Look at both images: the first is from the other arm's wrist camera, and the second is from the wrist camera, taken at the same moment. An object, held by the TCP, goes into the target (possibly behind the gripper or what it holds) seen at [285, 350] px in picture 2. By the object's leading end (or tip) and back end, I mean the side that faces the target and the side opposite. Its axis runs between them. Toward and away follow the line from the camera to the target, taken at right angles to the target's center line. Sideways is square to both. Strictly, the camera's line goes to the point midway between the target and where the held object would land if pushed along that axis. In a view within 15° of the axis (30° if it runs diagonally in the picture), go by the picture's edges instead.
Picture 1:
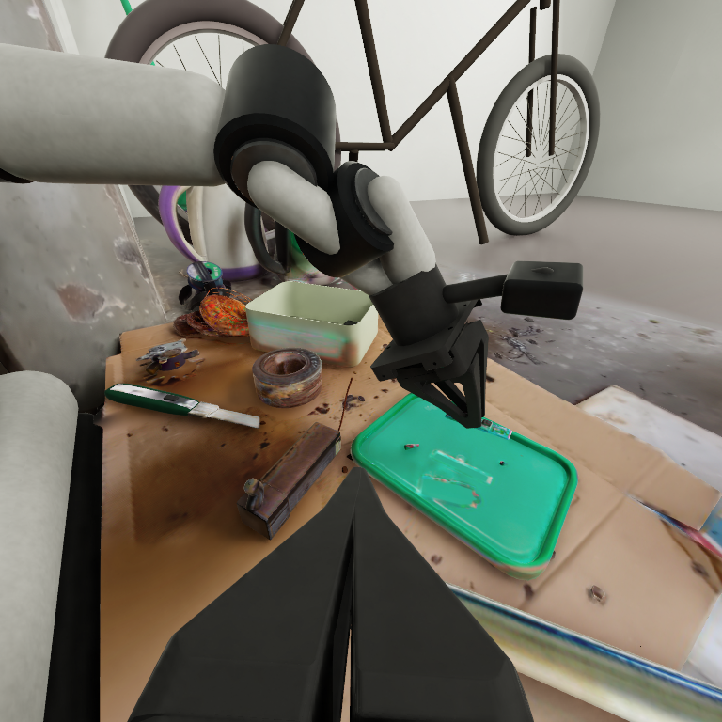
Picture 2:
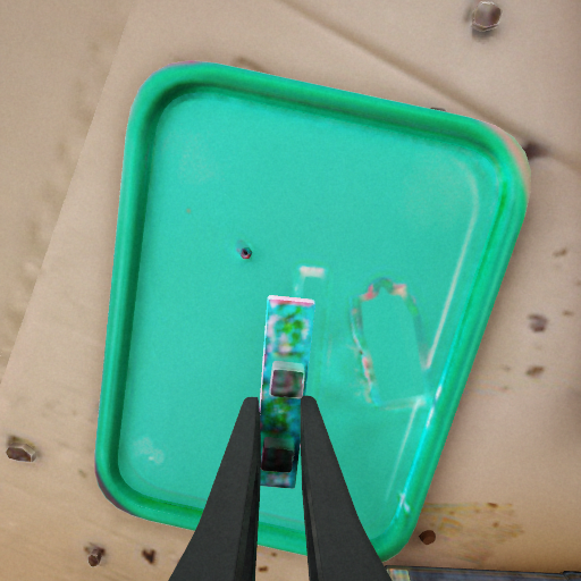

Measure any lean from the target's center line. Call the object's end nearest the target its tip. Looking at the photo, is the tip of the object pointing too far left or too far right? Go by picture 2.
It's pointing too far left.
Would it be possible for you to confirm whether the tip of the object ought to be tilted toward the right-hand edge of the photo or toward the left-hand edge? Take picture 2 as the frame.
It ought to be tilted toward the right-hand edge.
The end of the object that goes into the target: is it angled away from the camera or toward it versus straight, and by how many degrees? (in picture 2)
Toward the camera, 4°
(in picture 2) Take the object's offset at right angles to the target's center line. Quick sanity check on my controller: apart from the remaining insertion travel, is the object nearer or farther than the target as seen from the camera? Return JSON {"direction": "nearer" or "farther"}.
{"direction": "nearer"}
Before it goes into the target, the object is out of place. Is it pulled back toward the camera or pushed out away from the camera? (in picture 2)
Pulled back
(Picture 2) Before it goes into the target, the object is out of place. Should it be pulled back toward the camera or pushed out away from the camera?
Pushed out
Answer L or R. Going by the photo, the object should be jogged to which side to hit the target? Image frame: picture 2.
L
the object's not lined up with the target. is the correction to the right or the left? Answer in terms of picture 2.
to the left
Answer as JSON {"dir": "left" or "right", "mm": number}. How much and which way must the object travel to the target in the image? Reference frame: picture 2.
{"dir": "left", "mm": 2}
